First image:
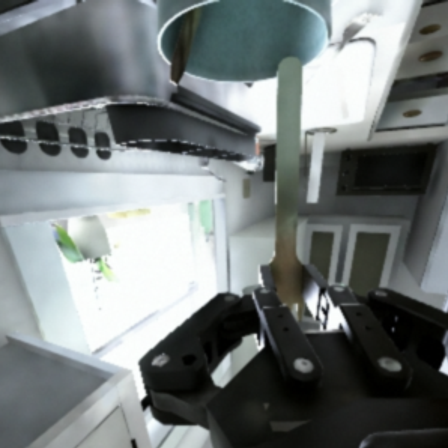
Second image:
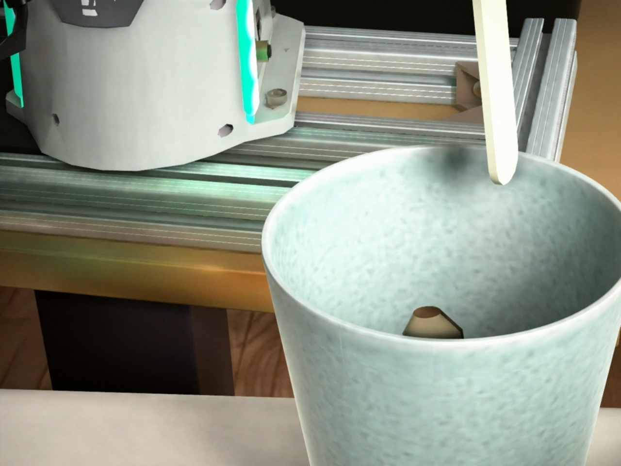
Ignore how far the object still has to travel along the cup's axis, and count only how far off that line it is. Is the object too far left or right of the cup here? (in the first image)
right
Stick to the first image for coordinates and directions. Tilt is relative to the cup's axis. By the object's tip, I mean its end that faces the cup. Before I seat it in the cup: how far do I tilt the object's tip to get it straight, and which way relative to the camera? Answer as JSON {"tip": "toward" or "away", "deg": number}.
{"tip": "toward", "deg": 7}
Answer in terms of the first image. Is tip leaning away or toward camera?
away
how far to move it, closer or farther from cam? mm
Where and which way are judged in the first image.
closer, 6.3 mm
